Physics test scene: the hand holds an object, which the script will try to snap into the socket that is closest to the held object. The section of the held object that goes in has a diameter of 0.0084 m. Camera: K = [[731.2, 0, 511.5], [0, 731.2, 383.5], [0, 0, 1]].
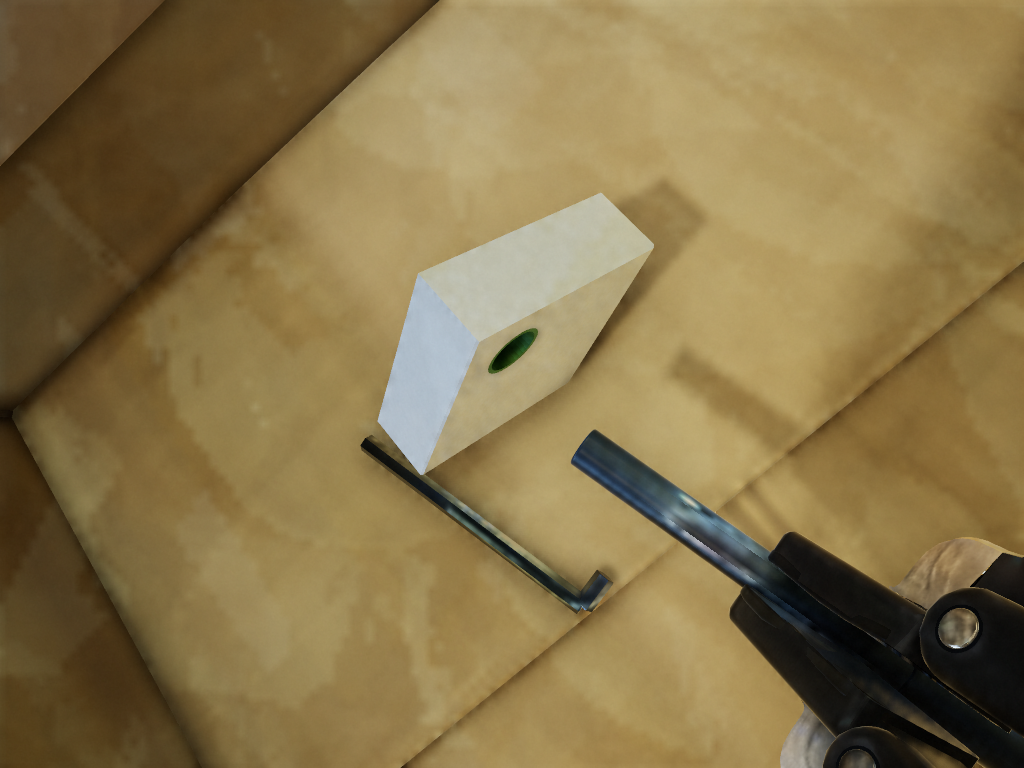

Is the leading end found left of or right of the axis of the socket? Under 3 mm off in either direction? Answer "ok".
ok

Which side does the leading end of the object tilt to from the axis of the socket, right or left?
Left

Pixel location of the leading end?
(582, 445)

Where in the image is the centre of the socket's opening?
(513, 351)

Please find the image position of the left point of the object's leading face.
(569, 463)

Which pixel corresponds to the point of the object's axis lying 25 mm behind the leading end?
(691, 523)

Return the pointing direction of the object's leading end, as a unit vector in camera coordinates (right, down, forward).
[-0.80, -0.56, 0.22]

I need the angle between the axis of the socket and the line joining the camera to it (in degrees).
73

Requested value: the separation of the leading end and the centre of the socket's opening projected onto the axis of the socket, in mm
23.1

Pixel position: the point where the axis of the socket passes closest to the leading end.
(589, 436)

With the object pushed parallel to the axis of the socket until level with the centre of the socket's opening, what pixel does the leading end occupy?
(506, 361)
